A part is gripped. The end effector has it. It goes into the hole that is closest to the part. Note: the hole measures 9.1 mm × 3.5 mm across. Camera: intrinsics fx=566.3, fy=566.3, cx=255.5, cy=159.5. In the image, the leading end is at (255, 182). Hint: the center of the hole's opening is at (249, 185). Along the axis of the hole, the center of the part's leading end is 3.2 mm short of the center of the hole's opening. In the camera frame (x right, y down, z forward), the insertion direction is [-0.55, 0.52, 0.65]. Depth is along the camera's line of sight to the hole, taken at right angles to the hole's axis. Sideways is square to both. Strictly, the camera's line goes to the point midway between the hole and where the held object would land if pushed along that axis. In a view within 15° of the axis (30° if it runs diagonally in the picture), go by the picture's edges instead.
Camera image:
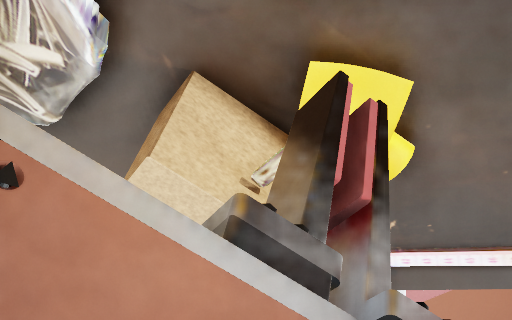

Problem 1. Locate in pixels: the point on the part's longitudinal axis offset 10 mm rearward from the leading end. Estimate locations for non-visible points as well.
(270, 170)
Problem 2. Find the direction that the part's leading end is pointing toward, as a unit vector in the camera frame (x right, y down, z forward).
[-0.53, 0.46, 0.71]
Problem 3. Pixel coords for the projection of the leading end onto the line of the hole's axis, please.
(254, 181)
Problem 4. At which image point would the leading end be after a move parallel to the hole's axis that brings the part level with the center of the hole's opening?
(251, 186)
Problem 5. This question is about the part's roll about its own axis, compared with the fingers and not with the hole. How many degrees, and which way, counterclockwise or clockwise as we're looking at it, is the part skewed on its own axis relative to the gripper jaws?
13 degrees clockwise
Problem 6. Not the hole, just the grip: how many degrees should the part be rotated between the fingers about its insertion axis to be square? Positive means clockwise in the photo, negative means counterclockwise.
-13°
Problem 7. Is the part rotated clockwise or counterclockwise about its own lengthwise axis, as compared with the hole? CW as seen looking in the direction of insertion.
Clockwise
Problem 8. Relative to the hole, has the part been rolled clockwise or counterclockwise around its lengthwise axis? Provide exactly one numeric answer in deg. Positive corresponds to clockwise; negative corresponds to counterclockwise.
13
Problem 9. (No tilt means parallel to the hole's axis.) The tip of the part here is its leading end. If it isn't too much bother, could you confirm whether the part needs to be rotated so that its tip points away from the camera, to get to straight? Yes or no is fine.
No
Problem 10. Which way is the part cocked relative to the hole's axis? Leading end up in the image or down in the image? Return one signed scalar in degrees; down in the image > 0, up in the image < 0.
-2
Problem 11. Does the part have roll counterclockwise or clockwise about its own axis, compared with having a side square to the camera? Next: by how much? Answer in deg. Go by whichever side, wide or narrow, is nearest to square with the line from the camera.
11° counterclockwise
